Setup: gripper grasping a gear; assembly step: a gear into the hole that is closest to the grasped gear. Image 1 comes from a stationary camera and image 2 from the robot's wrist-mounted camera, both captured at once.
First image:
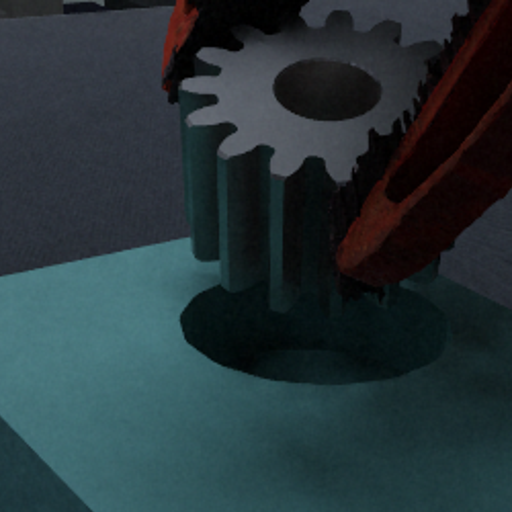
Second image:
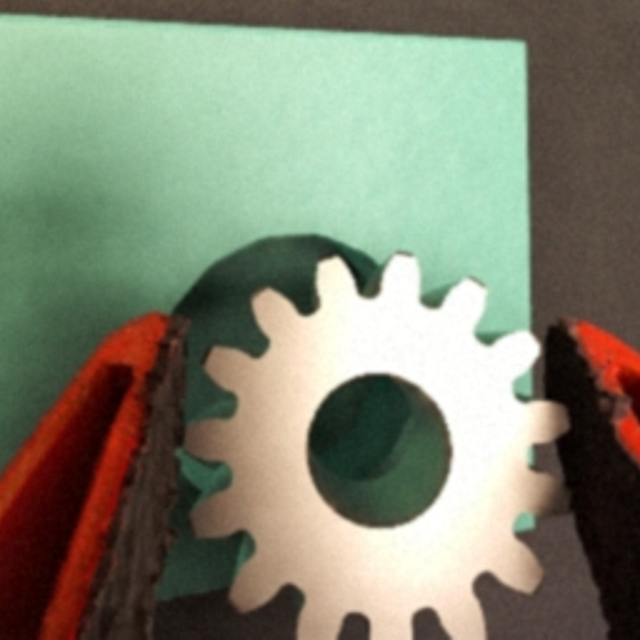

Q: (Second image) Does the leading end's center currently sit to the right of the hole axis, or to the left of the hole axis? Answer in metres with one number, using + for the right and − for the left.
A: +0.0050
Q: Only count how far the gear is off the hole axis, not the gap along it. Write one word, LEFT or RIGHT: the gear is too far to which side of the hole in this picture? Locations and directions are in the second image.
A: RIGHT
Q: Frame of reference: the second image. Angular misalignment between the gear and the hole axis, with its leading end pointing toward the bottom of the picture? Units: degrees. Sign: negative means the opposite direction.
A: +13
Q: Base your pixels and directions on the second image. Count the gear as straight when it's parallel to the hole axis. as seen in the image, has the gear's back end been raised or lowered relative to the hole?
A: it's been raised.
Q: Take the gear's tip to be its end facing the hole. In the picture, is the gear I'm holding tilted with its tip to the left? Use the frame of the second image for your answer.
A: No
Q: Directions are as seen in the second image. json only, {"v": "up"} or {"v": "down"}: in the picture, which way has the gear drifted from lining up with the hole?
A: {"v": "down"}
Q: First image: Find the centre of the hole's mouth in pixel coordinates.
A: [315, 321]
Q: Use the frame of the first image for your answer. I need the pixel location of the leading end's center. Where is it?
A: [320, 223]
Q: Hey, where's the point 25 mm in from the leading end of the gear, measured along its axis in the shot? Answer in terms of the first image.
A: [327, 91]
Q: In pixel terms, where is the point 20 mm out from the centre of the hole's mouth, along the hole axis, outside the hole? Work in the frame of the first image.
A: [321, 201]
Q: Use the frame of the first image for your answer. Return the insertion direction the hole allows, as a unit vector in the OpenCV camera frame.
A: [-0.03, 0.91, 0.42]
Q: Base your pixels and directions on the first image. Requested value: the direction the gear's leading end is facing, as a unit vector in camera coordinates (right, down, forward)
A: [-0.01, 0.69, 0.72]
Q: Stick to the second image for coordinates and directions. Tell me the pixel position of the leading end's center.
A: [359, 423]
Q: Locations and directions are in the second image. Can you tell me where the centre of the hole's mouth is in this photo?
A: [294, 372]
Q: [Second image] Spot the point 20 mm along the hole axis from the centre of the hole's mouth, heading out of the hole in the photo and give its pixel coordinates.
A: [340, 412]
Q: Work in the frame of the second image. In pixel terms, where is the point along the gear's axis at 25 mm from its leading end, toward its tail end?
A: [378, 448]
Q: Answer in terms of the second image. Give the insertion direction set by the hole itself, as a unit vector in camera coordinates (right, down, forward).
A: [-0.33, 0.03, 0.94]
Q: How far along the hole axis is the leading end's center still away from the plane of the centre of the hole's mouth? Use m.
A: 0.0142 m
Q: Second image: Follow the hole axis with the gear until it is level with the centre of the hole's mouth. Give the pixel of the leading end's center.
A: [324, 394]
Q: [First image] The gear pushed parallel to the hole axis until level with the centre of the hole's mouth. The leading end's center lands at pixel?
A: [316, 305]
